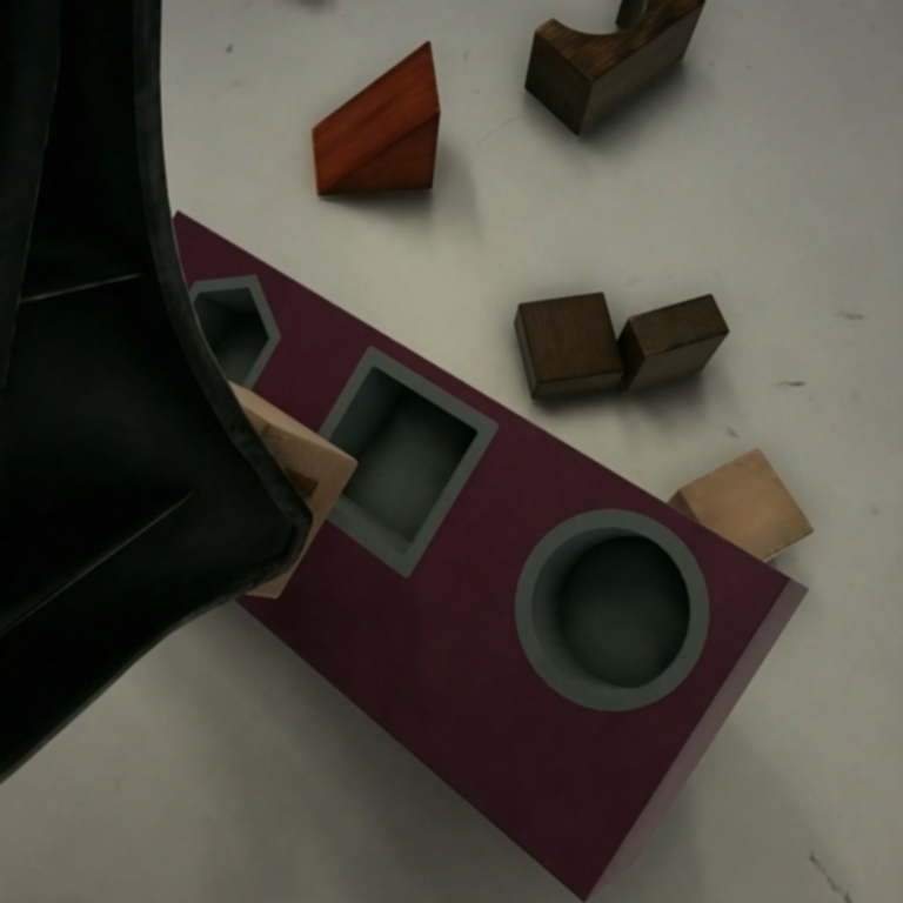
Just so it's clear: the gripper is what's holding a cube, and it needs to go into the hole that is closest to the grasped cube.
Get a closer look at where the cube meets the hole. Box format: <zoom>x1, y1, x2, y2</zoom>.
<zoom>50, 300, 560, 810</zoom>
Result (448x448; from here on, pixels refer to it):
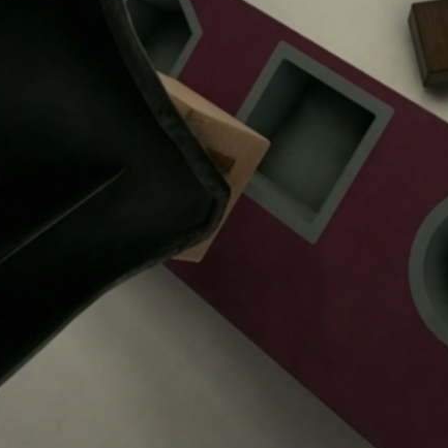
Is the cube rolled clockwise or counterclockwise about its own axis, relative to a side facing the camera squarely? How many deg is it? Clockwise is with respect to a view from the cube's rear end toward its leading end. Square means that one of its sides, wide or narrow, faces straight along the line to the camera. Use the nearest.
15.2° clockwise
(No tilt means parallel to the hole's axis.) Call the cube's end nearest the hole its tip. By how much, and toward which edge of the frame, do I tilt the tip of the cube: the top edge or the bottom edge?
2.4° toward the top edge
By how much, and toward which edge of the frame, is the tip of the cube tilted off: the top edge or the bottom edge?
2.4° toward the bottom edge
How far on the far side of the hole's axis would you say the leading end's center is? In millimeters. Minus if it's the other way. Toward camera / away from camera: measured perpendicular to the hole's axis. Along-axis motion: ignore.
+6.6
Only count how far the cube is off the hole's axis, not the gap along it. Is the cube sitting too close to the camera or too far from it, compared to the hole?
Too far
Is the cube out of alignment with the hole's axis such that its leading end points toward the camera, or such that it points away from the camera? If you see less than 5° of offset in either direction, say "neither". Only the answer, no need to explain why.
neither
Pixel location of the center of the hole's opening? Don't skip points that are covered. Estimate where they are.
(296,138)
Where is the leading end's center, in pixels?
(188,168)
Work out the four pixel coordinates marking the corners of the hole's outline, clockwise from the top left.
(283,57), (376,115), (310,225), (222,160)
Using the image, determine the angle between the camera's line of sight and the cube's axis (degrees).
36.1
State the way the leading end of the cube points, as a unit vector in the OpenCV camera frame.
[0.40, 0.22, 0.89]
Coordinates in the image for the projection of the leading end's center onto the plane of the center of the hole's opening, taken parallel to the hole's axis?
(259,185)
